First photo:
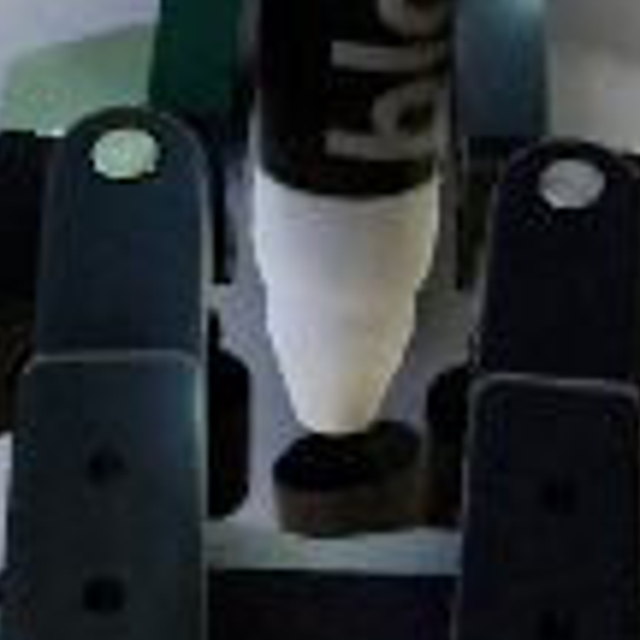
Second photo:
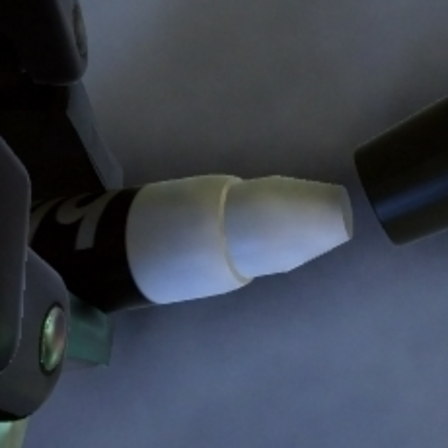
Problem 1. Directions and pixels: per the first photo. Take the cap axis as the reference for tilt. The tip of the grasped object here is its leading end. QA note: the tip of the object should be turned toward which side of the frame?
Right

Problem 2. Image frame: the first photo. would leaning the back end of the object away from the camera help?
yes

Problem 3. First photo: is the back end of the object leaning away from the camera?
no

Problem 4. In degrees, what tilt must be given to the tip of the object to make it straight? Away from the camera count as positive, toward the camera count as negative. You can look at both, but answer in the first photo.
-8°
